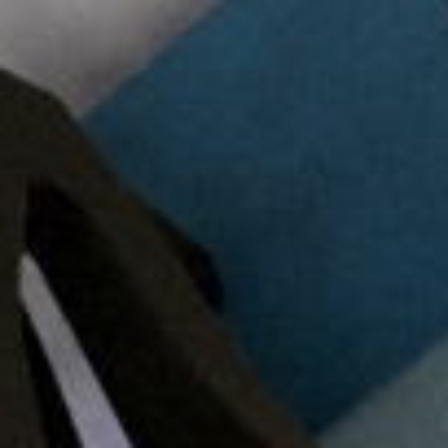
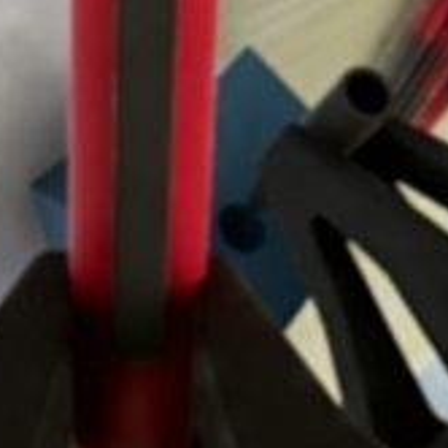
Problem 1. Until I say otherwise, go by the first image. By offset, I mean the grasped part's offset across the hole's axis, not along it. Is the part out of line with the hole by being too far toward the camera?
Yes

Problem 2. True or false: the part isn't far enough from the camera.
True

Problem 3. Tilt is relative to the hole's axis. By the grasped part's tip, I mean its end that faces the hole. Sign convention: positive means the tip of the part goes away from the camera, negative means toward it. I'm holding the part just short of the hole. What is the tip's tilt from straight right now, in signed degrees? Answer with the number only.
-11

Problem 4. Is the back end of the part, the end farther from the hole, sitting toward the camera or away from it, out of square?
Away from it

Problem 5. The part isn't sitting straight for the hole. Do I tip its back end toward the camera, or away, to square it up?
Toward

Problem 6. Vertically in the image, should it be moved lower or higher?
Lower

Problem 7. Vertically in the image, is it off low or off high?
High
